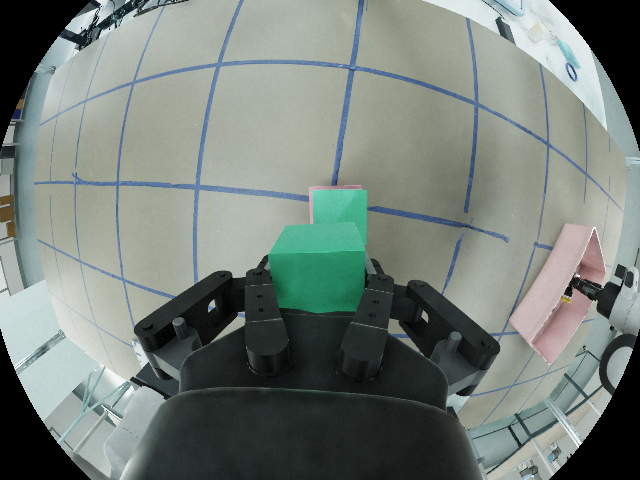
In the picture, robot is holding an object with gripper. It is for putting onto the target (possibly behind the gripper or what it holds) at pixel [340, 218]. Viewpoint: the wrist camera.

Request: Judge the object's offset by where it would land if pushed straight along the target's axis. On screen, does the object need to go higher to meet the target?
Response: Yes

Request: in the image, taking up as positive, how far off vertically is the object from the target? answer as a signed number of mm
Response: -21.1 mm

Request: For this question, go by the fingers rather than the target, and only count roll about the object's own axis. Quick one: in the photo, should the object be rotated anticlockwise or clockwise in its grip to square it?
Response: It should be rotated clockwise in its grip.

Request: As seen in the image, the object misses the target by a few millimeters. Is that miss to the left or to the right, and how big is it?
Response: To the left, 15.4 mm

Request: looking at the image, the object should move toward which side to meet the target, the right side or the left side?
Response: the right side

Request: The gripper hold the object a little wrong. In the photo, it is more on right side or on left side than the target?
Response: Left side

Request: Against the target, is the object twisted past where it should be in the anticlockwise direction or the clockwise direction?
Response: anticlockwise

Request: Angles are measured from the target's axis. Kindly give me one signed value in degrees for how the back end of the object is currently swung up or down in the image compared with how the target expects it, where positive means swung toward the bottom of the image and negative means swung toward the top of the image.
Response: +7°

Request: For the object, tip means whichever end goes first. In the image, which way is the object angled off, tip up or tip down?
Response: Tip up

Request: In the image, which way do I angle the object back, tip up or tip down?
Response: Tip down
